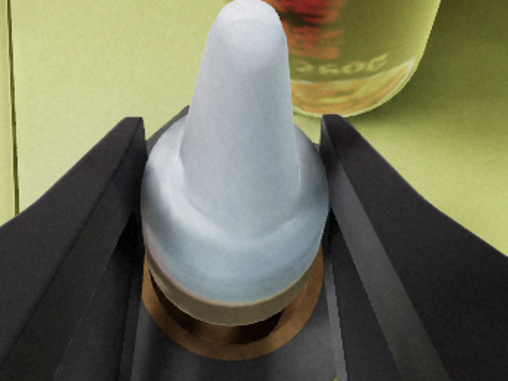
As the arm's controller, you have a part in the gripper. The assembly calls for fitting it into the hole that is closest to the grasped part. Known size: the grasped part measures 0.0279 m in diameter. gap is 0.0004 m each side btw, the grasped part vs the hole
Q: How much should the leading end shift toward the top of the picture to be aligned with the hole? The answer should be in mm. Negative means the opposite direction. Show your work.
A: Leading end at [231, 238], hole at [230, 256]
Gap along the axis ≈ 10.7 mm
Pushed straight in, it lands at [220, 254]
Its miss has a component of 2.0 px toward the top of the picture
Scale that way ≈ 5.79 px/mm
Offset = 2.0 / 5.79 = 0.3 mm
=> -0.3
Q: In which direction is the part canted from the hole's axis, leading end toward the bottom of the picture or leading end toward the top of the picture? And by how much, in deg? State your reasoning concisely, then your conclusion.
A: Leading end at [231, 238]
50 mm back along its center line: [247, 69]
If it were straight, that would be at [310, 110]
The difference has a component of 39.0 px toward the top of the picture
At about 8.46 px/mm, that's 39.0 / 8.46 = 4.6 mm
Its back end leans asin(4.6 / 50) = 5° that way, so its leading end points toward the bottom of the picture
=> Down, 5°
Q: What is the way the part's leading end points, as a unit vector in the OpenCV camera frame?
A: [-0.04, 0.58, 0.81]
